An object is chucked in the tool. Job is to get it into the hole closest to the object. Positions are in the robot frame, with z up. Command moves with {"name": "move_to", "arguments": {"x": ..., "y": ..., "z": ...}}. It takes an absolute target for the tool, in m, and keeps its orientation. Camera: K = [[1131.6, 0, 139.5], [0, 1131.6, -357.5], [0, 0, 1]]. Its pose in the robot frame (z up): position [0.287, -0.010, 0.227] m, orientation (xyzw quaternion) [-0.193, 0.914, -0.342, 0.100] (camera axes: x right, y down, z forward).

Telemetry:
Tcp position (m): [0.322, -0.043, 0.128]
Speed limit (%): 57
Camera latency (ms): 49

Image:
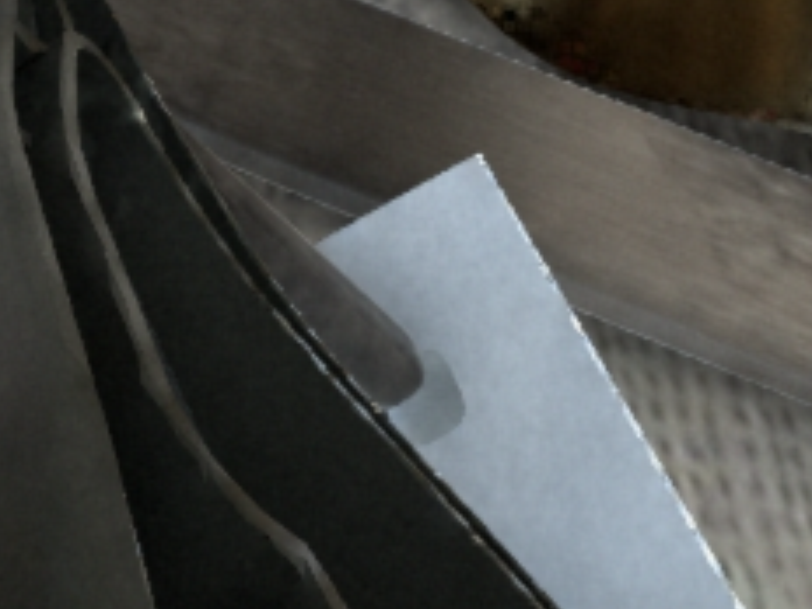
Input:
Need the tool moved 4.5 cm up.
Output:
{"name": "move_to", "arguments": {"x": 0.322, "y": -0.043, "z": 0.173}}
